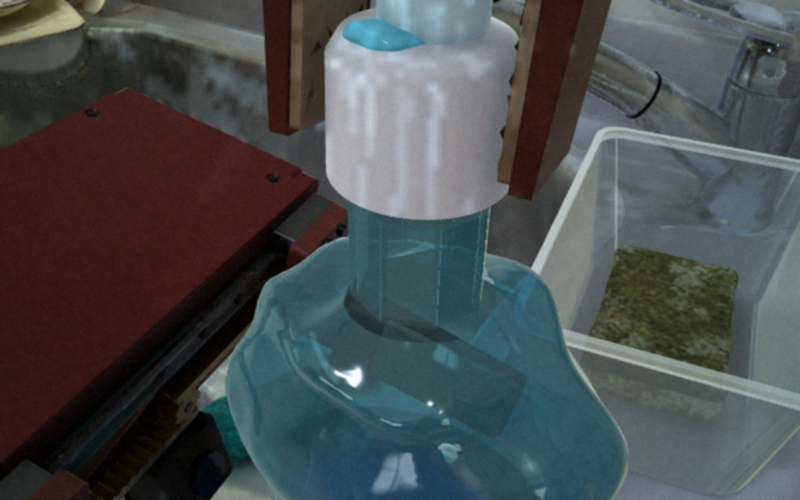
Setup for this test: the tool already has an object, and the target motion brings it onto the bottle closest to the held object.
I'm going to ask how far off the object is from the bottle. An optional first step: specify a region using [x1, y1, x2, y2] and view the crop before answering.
[280, 0, 640, 360]
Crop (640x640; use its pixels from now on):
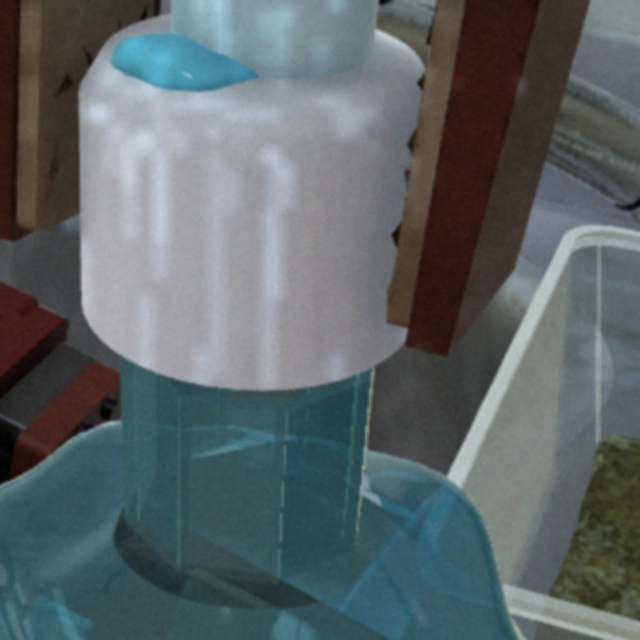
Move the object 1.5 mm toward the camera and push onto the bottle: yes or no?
No. That move goes the wrong way. Move the object 1.5 mm away from the camera. Then push it straight on.
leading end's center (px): (248, 299)
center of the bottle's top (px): (251, 341)
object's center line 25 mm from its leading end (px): (263, 35)
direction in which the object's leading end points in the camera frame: [-0.04, 0.81, 0.58]
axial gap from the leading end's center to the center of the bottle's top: 5.4 mm
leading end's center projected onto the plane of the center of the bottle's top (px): (246, 349)
